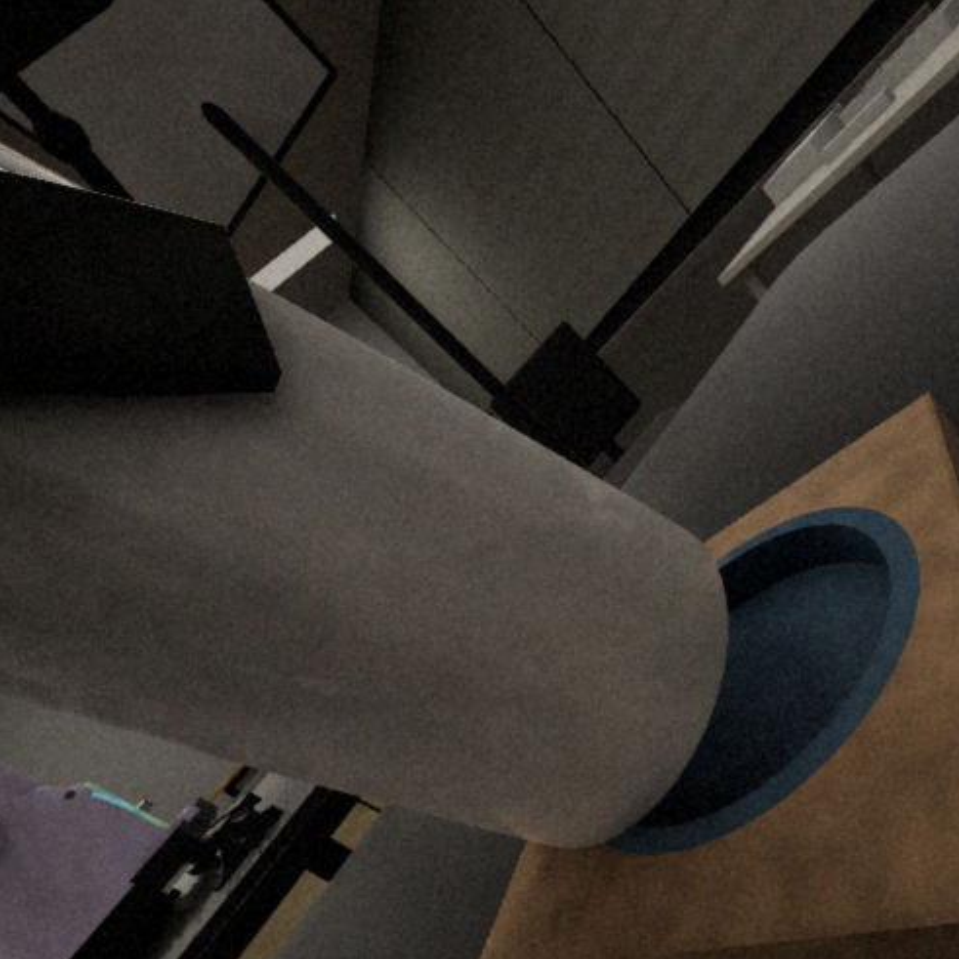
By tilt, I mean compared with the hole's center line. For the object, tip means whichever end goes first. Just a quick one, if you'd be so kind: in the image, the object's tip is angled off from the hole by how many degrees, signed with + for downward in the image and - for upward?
-13°
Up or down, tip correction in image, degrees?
Down 13°
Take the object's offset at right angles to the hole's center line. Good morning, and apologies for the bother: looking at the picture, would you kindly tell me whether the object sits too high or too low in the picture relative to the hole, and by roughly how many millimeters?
Too low, by 22.0 mm
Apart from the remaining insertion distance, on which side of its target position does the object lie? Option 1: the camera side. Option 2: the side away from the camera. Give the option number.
2
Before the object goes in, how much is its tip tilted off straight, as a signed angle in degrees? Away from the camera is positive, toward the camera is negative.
+16°
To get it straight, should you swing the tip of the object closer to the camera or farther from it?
closer
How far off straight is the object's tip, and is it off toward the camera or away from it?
16°, away from the camera
